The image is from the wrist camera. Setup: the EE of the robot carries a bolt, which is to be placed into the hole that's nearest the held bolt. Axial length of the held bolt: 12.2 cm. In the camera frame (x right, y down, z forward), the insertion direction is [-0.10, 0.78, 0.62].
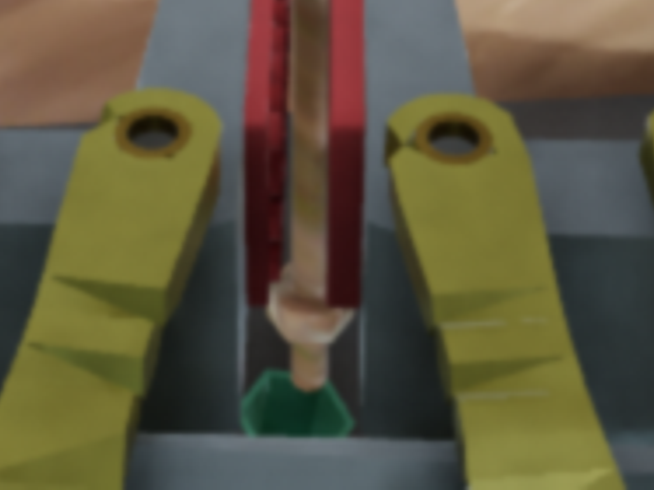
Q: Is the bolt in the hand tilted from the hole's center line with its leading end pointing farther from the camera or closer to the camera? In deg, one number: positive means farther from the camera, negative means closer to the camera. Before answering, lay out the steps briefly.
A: If it were straight, the bolt would be seen about 36° from end-on
It's seen about 46° from end-on
Its tail end leans 46 - 36 = 10° farther from the camera, so its leading end points closer to the camera
Answer: -10

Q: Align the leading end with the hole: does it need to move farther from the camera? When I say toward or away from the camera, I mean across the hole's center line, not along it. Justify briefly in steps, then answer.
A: Leading end at (309, 377), hole at (294, 417)
Gap along the axis ≈ 15.5 mm
Pushed straight in, it lands at (295, 449)
Its miss has a component of 31.0 px closer to the camera
Scale that way ≈ 6.5 px/mm
Offset = 31.0 / 6.5 = 4.8 mm
Answer: Yes

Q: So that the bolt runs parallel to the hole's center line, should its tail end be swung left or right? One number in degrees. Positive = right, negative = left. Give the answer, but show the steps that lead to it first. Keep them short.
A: Leading end at (309, 377)
50 mm back along its center line: (311, 50)
If it were straight, that would be at (363, 104)
The difference has a component of 61.9 px left
At about 8.93 px/mm, that's 61.9 / 8.93 = 6.9 mm
Its tail end leans asin(6.9 / 50) = 8° that way, so its leading end points right
Answer: 8
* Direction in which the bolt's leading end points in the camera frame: [0.01, 0.88, 0.47]
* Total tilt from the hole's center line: 12°
